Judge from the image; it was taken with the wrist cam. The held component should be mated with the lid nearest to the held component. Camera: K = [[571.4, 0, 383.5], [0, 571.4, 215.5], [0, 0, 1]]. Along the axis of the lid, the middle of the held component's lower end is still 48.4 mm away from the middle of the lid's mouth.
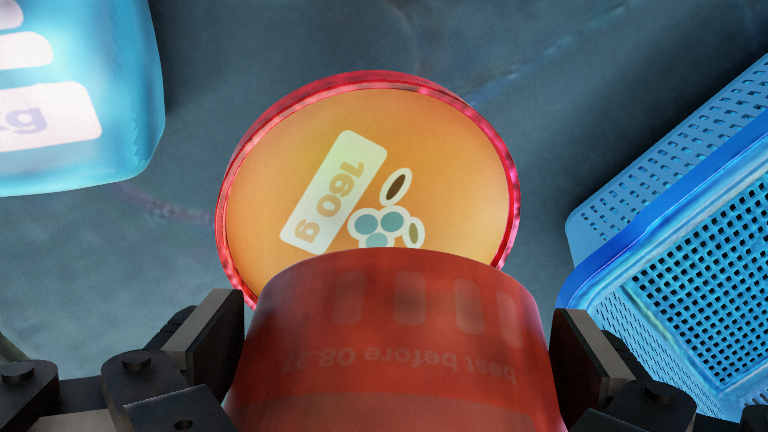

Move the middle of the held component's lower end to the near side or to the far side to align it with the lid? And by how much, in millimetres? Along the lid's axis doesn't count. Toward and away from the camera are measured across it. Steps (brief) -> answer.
Leading end at (397, 316), lid at (374, 231)
Gap along the axis ≈ 48.4 mm
Pushed straight in, it lands at (373, 233)
Its miss has a component of 1.3 px to the far side
Scale that way ≈ 2.23 px/mm
Offset = 1.3 / 2.23 = 0.6 mm
Answer: near side, 0.6 mm
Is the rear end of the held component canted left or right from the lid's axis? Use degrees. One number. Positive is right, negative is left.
-17
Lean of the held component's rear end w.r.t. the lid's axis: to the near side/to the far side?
far side
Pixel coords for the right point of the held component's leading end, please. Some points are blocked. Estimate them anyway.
(537, 314)
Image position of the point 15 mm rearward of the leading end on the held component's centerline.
(395, 363)
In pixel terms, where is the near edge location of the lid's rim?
(334, 94)
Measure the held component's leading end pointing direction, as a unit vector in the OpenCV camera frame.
[0.05, -0.82, 0.57]
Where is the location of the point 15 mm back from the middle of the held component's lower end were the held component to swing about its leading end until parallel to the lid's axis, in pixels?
(407, 350)
